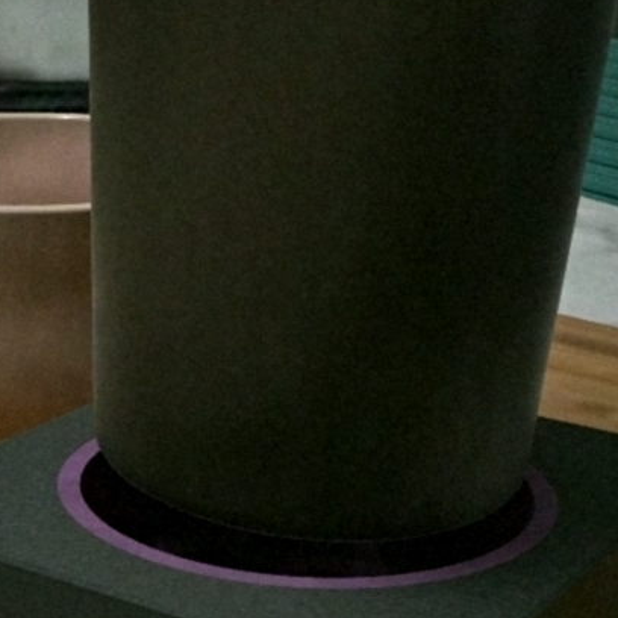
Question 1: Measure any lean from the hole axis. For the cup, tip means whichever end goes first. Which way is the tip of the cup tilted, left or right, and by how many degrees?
Left, 3 degrees

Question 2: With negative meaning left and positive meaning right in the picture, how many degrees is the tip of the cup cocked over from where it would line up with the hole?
-3°

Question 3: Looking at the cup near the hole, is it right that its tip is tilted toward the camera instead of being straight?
No

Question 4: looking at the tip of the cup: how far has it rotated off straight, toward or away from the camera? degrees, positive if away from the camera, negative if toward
+3°

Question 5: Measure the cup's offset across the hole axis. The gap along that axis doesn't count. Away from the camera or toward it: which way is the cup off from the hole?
away

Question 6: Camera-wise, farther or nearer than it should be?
Farther

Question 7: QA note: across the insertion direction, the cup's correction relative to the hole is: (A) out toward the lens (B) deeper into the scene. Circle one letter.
A
